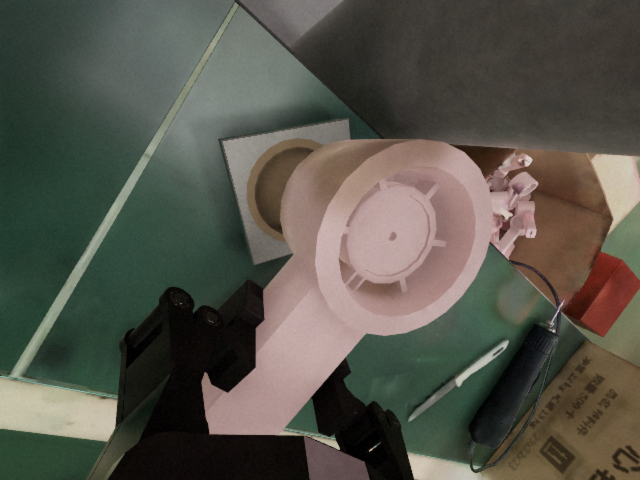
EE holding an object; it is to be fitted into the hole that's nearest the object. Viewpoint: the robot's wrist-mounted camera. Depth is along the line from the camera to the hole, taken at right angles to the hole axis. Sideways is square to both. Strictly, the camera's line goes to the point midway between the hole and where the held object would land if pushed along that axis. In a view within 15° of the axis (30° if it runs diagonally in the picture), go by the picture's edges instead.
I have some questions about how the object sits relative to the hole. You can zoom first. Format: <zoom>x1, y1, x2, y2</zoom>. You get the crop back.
<zoom>190, 20, 500, 330</zoom>
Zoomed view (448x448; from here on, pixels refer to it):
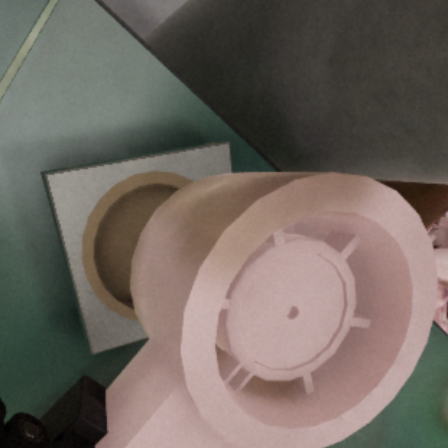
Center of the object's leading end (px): [227, 277]
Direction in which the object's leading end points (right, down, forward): [-0.32, -0.30, 0.90]

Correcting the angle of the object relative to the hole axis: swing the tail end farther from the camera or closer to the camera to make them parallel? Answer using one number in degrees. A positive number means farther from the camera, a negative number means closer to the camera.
3

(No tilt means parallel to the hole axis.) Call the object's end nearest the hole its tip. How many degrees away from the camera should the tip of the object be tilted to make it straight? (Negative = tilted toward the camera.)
-3°
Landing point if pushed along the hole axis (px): [143, 230]

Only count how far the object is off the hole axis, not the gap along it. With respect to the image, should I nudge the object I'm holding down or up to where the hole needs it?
down

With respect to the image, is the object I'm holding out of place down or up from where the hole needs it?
up

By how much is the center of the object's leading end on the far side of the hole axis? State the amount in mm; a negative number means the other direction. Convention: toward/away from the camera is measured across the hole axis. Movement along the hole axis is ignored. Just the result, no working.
-12.3

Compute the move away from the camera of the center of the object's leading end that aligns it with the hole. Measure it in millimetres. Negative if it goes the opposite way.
12.3
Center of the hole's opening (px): [158, 250]
